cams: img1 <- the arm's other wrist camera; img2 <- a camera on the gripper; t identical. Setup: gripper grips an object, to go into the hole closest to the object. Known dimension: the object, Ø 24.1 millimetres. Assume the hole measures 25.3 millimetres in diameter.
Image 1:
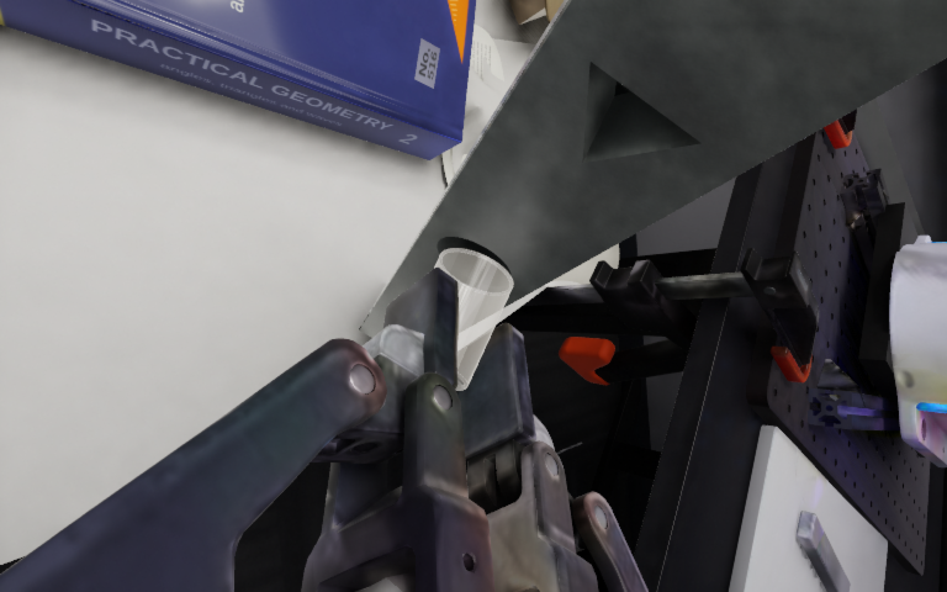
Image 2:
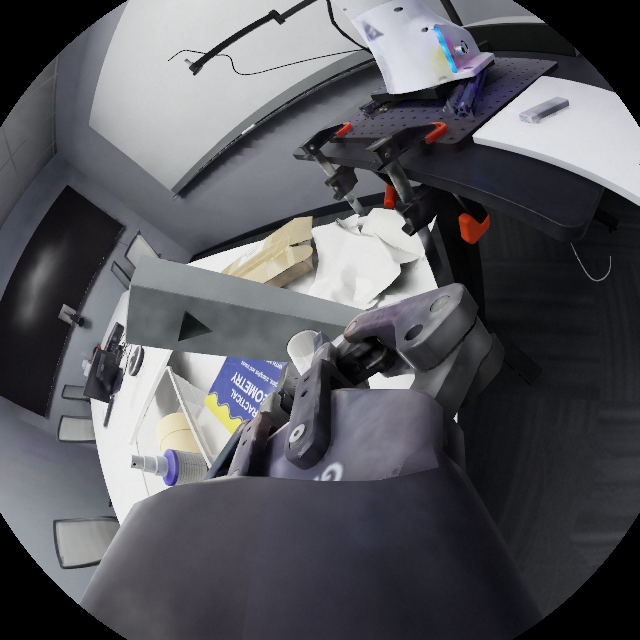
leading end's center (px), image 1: [476, 271]
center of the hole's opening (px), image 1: [473, 262]
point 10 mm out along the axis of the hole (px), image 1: [459, 289]
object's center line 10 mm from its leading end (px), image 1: [463, 299]
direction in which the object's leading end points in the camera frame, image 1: [0.37, -0.84, 0.40]
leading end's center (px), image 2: [304, 344]
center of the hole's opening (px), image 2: [303, 344]
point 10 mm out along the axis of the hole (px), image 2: [309, 354]
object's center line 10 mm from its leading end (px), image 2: [309, 354]
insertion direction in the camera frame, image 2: [-0.41, -0.60, 0.69]
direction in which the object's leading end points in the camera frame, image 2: [-0.40, -0.55, 0.74]
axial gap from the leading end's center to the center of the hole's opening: 2.9 mm
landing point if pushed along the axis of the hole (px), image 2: [302, 341]
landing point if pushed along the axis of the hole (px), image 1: [480, 264]
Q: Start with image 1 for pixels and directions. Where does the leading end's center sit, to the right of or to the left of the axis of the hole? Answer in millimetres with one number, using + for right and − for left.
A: 1.9
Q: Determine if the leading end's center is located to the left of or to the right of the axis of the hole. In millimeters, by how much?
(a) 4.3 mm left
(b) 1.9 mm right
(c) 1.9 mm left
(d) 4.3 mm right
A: b
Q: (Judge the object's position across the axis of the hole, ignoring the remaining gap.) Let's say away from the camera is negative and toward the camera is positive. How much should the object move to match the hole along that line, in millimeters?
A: -1.4 mm
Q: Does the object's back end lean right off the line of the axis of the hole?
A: yes
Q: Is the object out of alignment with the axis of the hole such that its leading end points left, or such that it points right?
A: left
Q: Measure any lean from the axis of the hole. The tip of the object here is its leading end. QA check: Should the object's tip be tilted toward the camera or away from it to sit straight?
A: The tip should be tilted 2° toward the camera.
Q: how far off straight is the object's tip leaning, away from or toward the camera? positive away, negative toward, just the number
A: +2°
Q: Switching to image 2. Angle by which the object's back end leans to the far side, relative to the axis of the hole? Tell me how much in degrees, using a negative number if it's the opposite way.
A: -4
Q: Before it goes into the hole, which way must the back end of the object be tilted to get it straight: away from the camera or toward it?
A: The back end must be tilted 4° away from the camera.
